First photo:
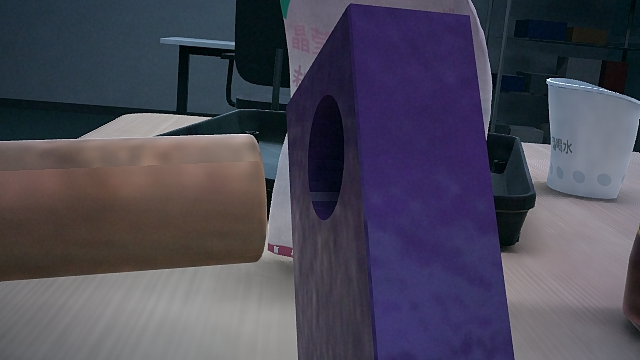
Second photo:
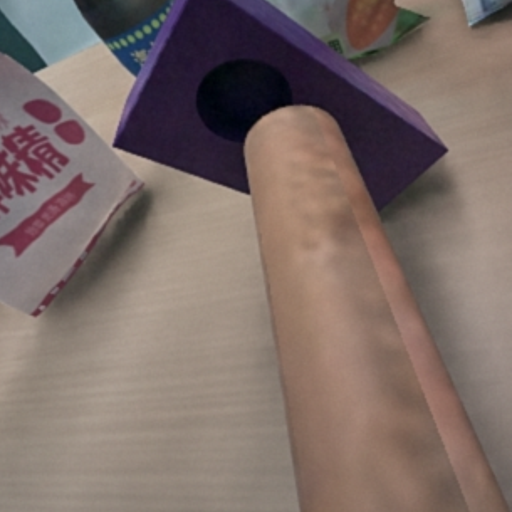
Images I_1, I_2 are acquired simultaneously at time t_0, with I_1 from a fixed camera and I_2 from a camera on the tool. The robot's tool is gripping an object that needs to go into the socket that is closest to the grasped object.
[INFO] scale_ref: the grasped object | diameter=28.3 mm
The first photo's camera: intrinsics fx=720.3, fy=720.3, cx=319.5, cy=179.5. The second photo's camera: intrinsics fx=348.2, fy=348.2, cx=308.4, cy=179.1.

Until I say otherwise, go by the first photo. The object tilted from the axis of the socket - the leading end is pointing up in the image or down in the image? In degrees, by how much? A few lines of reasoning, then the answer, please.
Leading end at (256, 197)
50 mm back along its center line: (13, 210)
If it were straight, that would be at (12, 192)
The difference has a component of 18.0 px down in the image
At about 4.93 px/mm, that's 18.0 / 4.93 = 3.7 mm
Its tail end leans asin(3.7 / 50) = 4° that way, so its leading end points up in the image
Final answer: up, 4°
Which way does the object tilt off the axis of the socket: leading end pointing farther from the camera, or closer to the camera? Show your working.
If it were straight, the object would be seen about 79° from end-on
It's seen about 80° from end-on
Its tail end leans 80 - 79 = 1° farther from the camera, so its leading end points closer to the camera
Final answer: closer
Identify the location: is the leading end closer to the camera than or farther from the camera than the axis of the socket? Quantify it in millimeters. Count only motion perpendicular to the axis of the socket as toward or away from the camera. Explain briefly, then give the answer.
The first photo: leading end at (256, 197), socket at (324, 157)
The second photo: leading end at (292, 143), socket at (245, 104)
Let g be the gap along the axis, d the offset away from the first photo's camera, and s the offset downward in the first photo
s ≈ 9.7 mm
In the first photo it looks 14.8 mm out along the axis: 0.96 g + 0.29 d - 0.01 s = 14.8
In the second photo it looks 11.6 mm across the axis (right is positive): -0.83 d + 0.56 s = 11.6
Solving: g = 17.8 mm, d = -7.4 mm
Final answer: closer, 7.4 mm
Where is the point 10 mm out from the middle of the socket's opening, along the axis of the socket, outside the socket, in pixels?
(283, 156)
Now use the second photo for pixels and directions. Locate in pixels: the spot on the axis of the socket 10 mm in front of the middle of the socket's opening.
(248, 122)
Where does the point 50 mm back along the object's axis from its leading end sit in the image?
(342, 311)
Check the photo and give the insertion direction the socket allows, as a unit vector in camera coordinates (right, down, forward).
[-0.21, -0.68, 0.70]
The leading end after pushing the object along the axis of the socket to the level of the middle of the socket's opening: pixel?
(283, 110)
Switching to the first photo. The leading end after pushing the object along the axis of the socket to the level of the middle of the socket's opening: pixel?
(332, 199)
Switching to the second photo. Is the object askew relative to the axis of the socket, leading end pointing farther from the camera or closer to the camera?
closer
